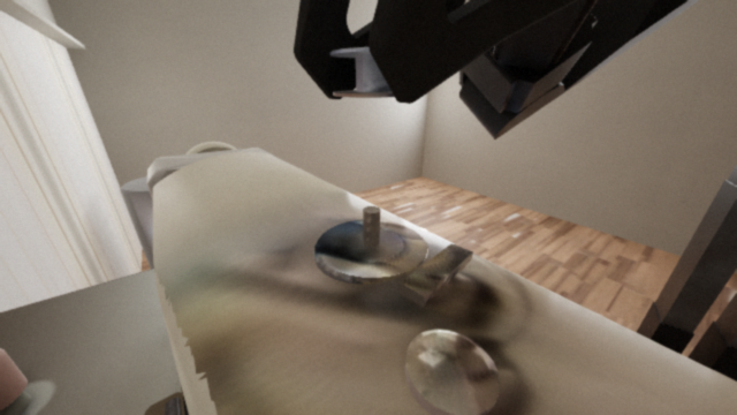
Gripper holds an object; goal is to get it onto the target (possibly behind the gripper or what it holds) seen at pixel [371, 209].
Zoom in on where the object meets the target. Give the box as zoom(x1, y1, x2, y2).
zoom(220, 0, 510, 290)
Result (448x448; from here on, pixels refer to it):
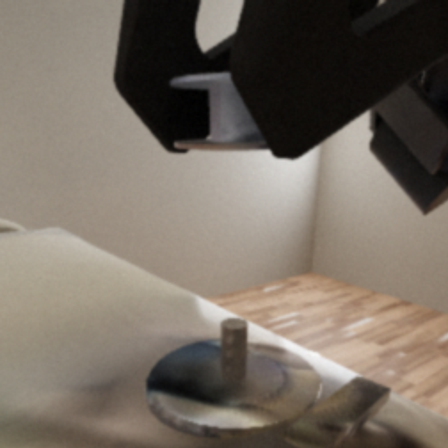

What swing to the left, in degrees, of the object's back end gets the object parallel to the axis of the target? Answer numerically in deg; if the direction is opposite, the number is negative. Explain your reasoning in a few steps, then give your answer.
Lower end at (243, 145)
10 mm back along its center line: (243, 69)
If it were straight, that would be at (244, 69)
The difference has a component of 1.4 px to the left
At about 7.02 px/mm, that's 1.4 / 7.02 = 0.2 mm
Its back end leans asin(0.2 / 10) = 1° that way, so its lower end points to the right
Answer: -1

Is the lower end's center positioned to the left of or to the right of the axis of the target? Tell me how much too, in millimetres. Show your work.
Lower end at (243, 145), target at (234, 323)
Gap along the axis ≈ 33.2 mm
Pushed straight on, it lands at (239, 340)
Its miss has a component of 5.5 px to the right
Scale that way ≈ 5.14 px/mm
Offset = 5.5 / 5.14 = 1.1 mm
Answer: 1.1 mm right

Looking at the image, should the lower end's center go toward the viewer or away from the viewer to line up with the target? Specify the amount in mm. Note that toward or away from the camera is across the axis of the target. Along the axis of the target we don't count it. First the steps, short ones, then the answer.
Lower end at (243, 145), target at (234, 323)
Gap along the axis ≈ 33.2 mm
Pushed straight on, it lands at (239, 340)
Its miss has a component of 17.1 px toward the viewer
Scale that way ≈ 2.16 px/mm
Offset = 17.1 / 2.16 = 7.9 mm
Answer: 7.9 mm away
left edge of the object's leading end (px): (175, 146)
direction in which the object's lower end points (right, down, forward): [0.01, 0.89, 0.45]
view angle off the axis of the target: 66 degrees
